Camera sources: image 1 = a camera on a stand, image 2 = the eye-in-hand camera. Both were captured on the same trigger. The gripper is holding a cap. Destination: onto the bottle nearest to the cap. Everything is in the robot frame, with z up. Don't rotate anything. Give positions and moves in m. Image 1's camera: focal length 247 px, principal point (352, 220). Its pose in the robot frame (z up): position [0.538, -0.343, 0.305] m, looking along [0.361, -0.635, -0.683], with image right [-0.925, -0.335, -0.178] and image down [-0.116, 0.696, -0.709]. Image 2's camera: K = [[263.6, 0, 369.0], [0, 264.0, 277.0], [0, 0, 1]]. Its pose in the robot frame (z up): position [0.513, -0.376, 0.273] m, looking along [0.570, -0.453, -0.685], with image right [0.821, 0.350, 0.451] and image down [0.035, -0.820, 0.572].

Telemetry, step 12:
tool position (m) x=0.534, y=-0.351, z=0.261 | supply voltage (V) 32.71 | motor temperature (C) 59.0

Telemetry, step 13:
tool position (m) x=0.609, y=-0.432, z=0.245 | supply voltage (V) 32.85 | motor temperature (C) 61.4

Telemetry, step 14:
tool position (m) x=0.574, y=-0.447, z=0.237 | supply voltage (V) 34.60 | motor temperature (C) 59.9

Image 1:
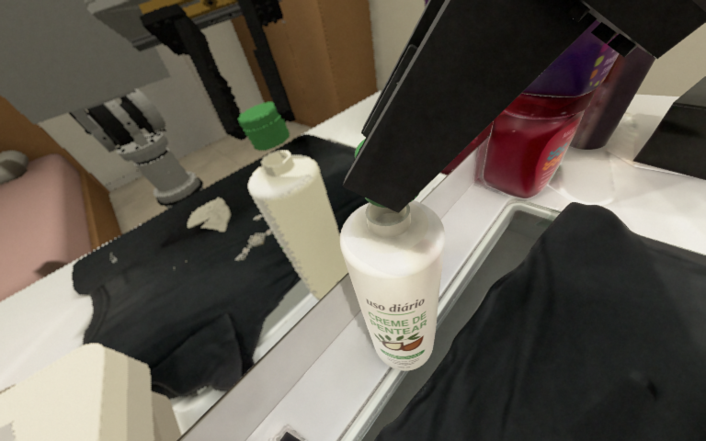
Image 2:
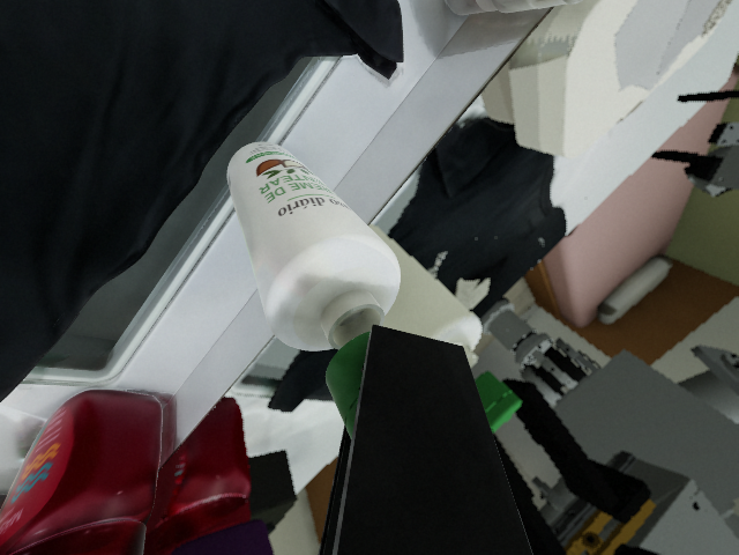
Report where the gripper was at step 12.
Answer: x=0.534, y=-0.351, z=0.261
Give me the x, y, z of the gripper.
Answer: x=0.574, y=-0.447, z=0.237
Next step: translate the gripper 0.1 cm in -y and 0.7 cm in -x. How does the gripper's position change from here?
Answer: x=-0.007, y=-0.001, z=0.000
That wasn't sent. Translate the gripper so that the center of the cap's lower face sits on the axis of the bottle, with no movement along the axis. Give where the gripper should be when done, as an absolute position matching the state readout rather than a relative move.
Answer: x=0.577, y=-0.444, z=0.237
